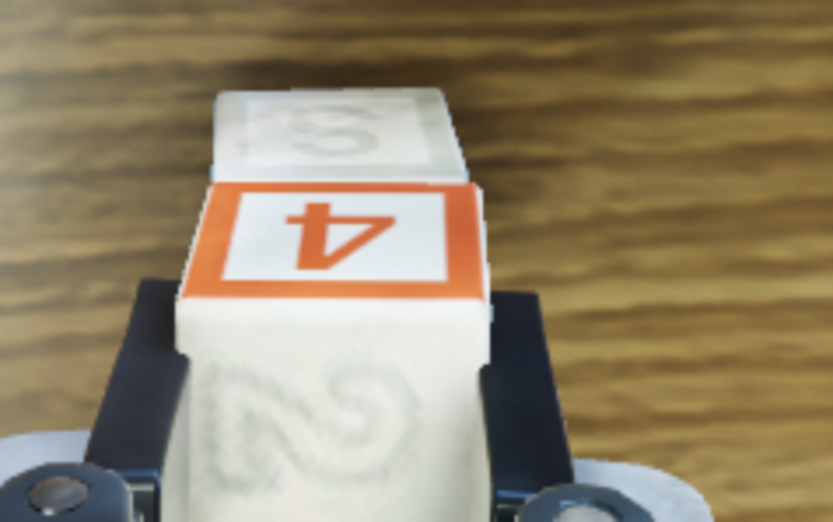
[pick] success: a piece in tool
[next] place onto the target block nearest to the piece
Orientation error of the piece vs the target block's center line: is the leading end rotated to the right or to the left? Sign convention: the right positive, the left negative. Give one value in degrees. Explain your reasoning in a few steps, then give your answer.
Leading end at [343, 306]
20 mm back along its center line: [337, 395]
If it were straight, that would be at [355, 393]
The difference has a component of 18.0 px to the left
At about 9.98 px/mm, that's 18.0 / 9.98 = 1.8 mm
Its back end leans asin(1.8 / 20) = 5° that way, so its leading end points to the right
Final answer: 5
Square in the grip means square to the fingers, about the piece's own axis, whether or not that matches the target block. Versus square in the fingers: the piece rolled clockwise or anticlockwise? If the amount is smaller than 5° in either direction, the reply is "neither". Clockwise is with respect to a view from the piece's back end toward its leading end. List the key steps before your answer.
Across its leading end, its midline runs from [210, 303] to [477, 309]
Square in the fingers, that would run from [210, 300] to [477, 313]
So it's rolled about 2° anticlockwise
Final answer: neither
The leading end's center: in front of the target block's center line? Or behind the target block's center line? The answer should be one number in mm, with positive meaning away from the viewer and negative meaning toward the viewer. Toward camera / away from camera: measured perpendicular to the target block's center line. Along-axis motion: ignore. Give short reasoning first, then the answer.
Leading end at [343, 306], target block at [341, 299]
Gap along the axis ≈ 2.4 mm
Pushed straight on, it lands at [342, 297]
Its miss has a component of 2.1 px toward the viewer
Scale that way ≈ 8.24 px/mm
Offset = 2.1 / 8.24 = 0.3 mm
Final answer: -0.3
